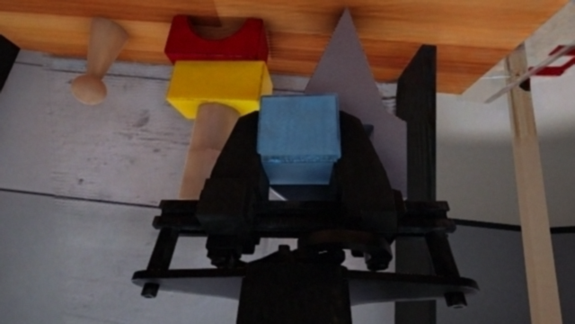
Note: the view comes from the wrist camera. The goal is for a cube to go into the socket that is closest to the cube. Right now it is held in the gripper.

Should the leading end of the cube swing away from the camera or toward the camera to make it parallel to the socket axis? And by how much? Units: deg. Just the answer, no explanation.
away, 4°

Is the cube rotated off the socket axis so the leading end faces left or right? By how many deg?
left, 5°

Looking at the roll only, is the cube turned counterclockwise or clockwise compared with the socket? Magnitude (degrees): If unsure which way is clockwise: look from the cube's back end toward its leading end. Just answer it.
counterclockwise, 6°

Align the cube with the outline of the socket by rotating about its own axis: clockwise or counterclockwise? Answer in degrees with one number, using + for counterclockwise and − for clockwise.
-6

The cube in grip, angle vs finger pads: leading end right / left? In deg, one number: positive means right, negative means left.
0

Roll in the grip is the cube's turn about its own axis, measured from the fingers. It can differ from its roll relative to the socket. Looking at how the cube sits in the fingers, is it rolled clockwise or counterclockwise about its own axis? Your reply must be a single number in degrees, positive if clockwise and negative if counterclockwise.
0

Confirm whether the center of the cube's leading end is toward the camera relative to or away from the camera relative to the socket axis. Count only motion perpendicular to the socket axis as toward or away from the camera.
toward

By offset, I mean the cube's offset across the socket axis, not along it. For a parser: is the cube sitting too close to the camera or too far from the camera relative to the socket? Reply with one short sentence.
It is too close to the camera.
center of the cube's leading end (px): (300, 155)
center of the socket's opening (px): (336, 154)
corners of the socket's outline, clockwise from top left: (305, 122), (373, 124), (371, 190), (298, 184)
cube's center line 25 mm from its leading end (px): (298, 130)
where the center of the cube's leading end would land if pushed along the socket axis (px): (302, 160)
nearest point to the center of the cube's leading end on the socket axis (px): (336, 148)
